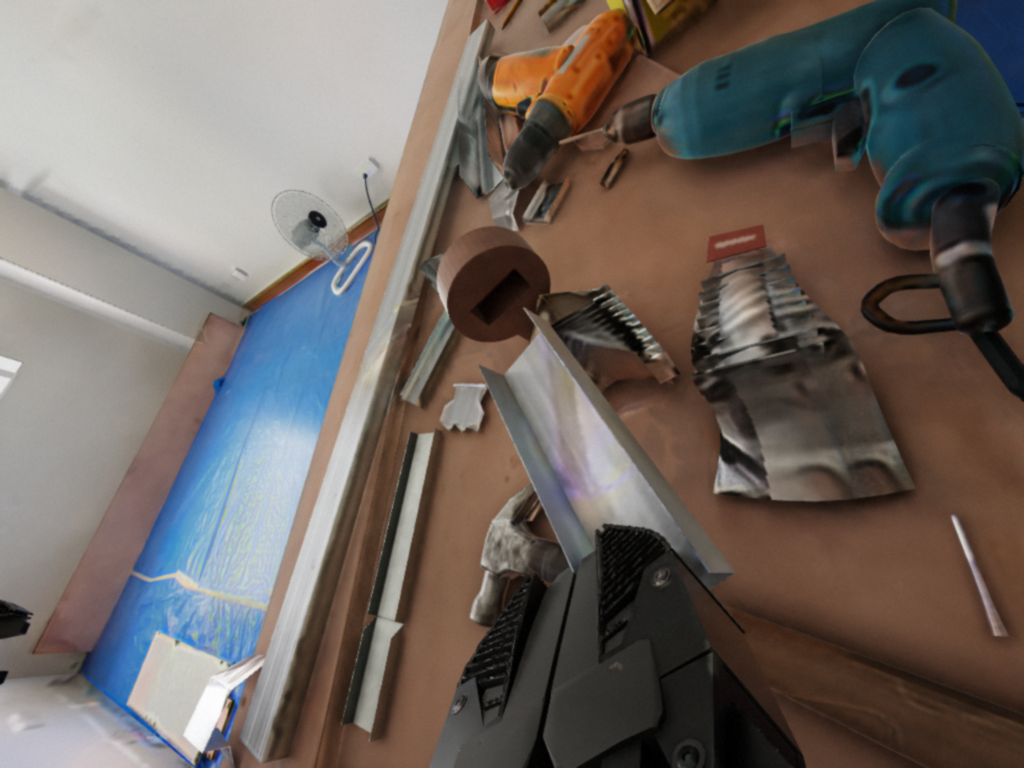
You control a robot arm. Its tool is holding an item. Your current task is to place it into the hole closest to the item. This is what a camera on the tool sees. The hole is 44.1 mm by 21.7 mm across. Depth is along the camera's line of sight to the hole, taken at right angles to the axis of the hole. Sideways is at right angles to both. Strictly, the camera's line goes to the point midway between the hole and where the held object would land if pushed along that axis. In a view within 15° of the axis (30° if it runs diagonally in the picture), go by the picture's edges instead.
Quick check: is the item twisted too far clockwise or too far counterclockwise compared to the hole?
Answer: counterclockwise

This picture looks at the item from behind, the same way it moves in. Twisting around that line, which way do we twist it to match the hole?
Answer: Clockwise.

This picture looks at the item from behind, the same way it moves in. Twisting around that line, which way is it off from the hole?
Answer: Counterclockwise.

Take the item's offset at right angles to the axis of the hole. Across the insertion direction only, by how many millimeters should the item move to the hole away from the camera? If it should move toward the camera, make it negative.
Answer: +20.3 mm

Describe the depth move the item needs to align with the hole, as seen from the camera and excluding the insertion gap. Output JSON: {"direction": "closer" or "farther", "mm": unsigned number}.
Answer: {"direction": "farther", "mm": 20.3}

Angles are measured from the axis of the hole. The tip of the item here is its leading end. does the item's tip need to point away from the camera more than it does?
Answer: no

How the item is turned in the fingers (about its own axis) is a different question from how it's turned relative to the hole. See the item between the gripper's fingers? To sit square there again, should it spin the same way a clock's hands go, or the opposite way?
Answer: It should spin the same way as a clock's hands, by 12°.

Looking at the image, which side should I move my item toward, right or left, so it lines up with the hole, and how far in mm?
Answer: Right, 8.6 mm

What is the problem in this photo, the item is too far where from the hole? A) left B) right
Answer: A
